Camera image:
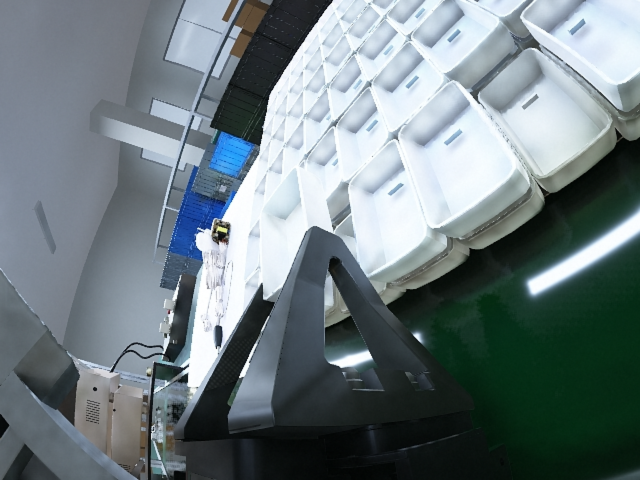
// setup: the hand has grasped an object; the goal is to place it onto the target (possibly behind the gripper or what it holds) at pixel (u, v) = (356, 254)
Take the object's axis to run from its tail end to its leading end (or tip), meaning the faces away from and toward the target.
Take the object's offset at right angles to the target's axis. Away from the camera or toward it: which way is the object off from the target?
toward

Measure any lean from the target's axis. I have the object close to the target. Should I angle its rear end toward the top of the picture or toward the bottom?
Bottom

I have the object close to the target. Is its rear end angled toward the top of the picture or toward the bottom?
Top

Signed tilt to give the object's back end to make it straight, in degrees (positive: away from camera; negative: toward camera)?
+4°

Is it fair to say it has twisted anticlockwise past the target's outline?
Yes

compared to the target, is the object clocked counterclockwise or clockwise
counterclockwise
